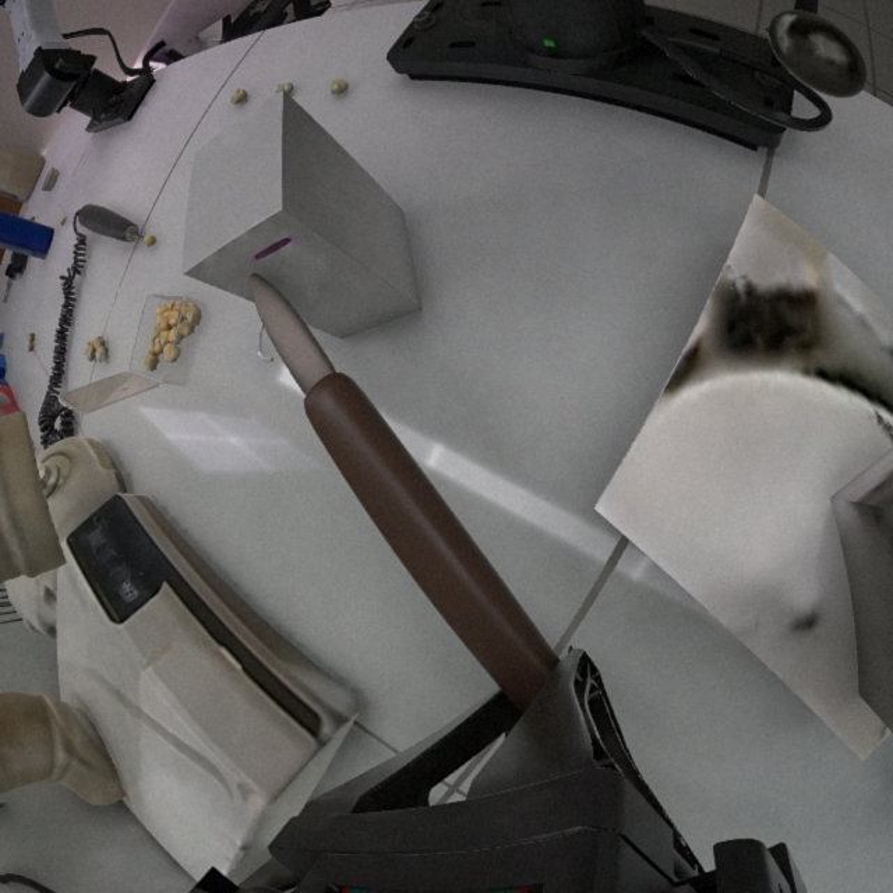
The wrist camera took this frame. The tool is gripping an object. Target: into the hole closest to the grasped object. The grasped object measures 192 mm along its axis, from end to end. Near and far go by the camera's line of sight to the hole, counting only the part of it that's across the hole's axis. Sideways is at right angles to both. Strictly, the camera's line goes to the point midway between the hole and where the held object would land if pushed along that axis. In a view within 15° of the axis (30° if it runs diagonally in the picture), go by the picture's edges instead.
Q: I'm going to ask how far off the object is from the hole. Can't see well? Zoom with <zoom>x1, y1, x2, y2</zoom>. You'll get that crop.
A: <zoom>180, 210, 390, 420</zoom>
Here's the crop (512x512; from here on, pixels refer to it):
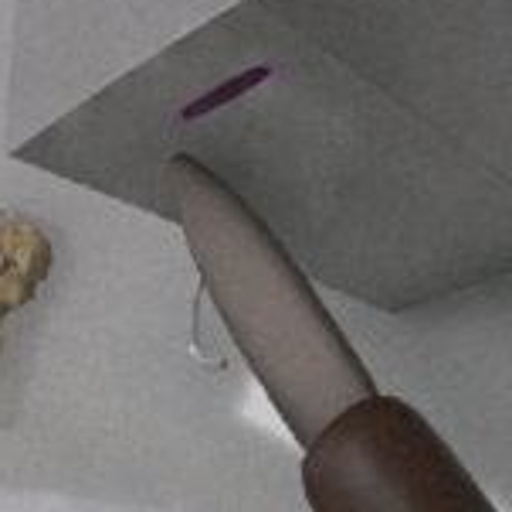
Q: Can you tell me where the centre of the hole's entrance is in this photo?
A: (224, 92)
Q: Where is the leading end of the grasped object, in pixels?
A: (174, 158)
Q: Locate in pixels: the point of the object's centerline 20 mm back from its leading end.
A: (247, 276)
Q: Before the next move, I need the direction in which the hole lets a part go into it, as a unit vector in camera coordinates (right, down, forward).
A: [-0.19, -0.98, 0.11]
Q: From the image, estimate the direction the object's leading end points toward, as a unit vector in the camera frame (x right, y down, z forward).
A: [-0.58, -0.81, 0.04]
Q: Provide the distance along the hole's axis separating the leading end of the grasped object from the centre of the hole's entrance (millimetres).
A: 2.6
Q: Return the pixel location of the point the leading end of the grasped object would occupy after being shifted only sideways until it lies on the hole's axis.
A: (225, 110)
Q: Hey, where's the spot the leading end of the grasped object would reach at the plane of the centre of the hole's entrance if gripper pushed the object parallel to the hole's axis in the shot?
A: (173, 140)
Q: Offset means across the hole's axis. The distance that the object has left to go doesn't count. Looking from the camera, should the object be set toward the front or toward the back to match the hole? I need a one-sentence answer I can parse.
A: It should be set toward the front.
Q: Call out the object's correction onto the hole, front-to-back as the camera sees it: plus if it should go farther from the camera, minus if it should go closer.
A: -9.7 mm
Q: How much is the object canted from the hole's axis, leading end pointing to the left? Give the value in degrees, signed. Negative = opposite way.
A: 24
